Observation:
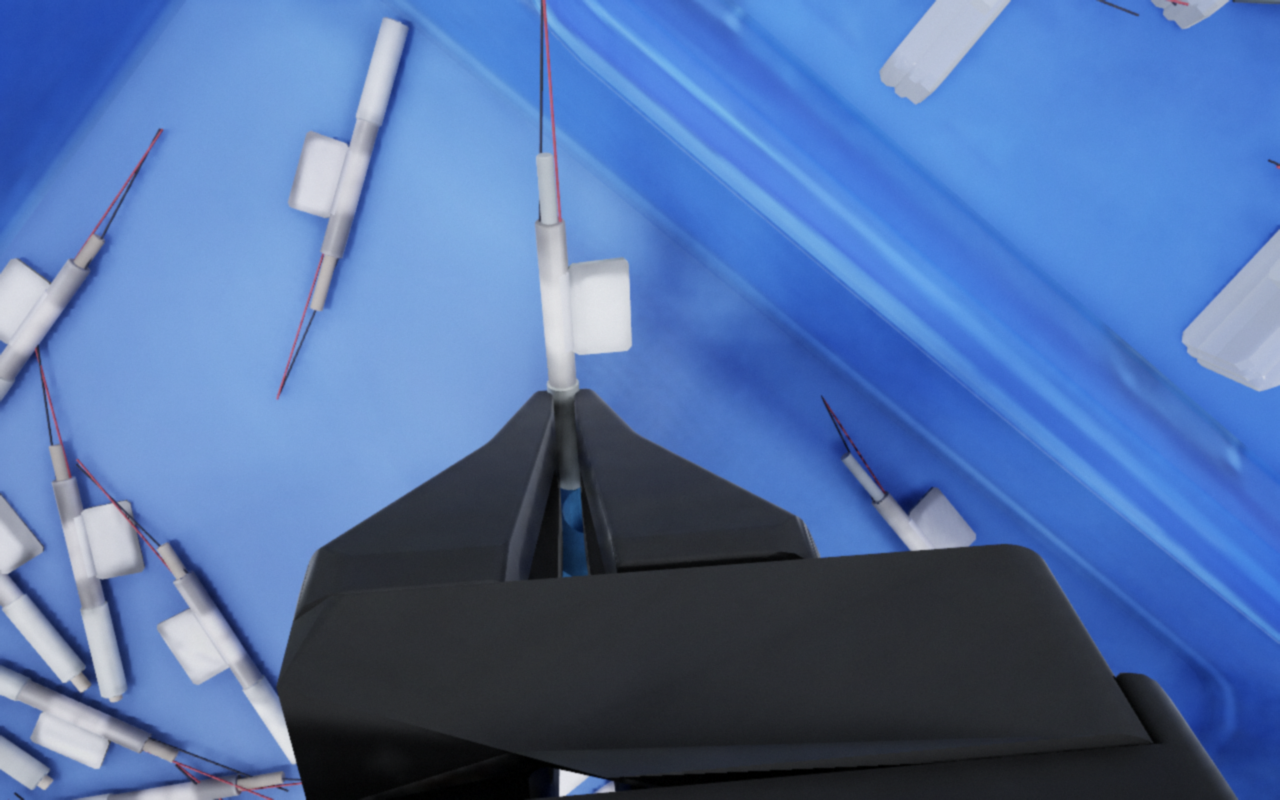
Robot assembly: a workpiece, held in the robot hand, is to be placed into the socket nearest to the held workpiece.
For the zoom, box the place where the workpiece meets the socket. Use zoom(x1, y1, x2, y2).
zoom(440, 280, 730, 570)
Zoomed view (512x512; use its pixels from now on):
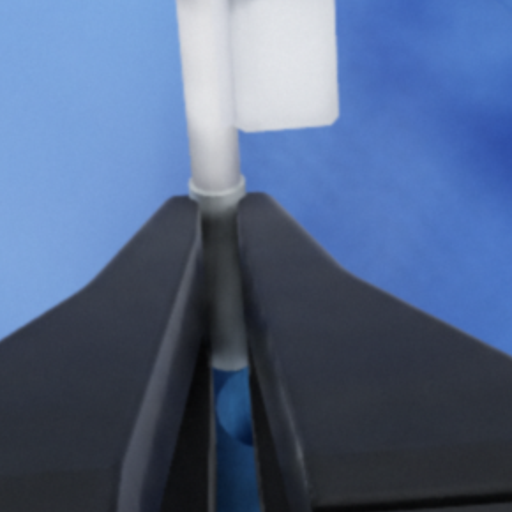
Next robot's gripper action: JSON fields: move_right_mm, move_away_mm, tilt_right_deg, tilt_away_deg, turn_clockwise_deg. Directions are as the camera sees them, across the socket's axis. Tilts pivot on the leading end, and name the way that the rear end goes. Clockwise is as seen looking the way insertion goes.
{"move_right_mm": 3.8, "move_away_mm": -3.3, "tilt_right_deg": 0, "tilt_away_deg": -13, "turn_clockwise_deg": 0}
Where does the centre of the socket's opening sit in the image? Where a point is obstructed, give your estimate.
(272, 404)
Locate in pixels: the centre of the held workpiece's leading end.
(230, 357)
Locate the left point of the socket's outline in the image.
(215, 408)
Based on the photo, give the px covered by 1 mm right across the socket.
10.2
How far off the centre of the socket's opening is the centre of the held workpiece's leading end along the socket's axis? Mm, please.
4 mm
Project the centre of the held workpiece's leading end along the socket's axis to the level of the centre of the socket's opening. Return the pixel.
(232, 381)
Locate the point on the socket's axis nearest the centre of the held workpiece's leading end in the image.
(271, 380)
